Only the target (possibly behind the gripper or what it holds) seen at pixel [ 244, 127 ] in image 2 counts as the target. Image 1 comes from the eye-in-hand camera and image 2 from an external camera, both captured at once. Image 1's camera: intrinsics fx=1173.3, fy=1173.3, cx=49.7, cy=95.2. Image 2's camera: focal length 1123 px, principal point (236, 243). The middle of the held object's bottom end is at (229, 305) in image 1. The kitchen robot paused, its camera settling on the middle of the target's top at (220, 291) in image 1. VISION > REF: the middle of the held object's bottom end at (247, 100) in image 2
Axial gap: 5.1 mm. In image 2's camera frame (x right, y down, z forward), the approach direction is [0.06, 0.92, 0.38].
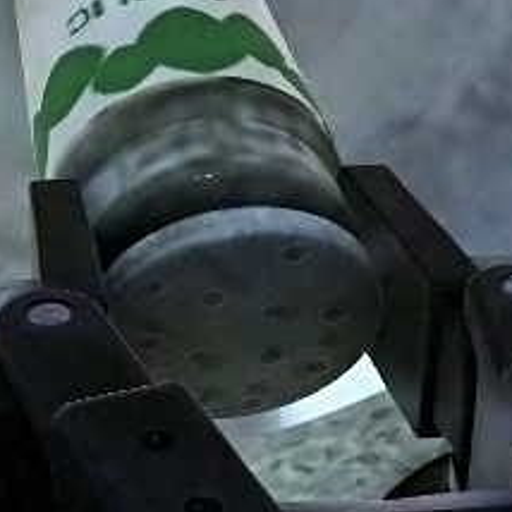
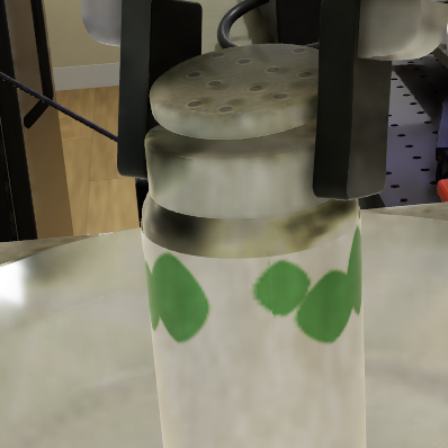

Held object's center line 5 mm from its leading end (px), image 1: (237, 335)
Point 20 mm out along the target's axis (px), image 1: (254, 400)
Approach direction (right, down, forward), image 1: [-0.09, -0.54, 0.84]
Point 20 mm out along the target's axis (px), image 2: (238, 28)
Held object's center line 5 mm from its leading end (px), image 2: (244, 76)
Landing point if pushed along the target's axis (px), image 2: (249, 124)
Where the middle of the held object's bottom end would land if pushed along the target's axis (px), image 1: (221, 279)
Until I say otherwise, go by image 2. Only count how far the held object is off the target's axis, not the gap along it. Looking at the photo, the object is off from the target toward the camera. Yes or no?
No
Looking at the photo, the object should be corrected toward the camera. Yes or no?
Yes
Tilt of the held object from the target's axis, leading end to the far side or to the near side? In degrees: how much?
7 degrees to the far side
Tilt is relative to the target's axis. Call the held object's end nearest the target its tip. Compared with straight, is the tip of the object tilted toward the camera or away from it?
The tip is tilted 7° away from the camera.
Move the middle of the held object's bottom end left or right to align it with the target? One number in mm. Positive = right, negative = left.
-0.9
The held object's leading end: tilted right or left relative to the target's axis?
Right
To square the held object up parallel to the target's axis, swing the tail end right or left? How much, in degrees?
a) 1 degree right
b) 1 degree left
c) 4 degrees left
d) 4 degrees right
d
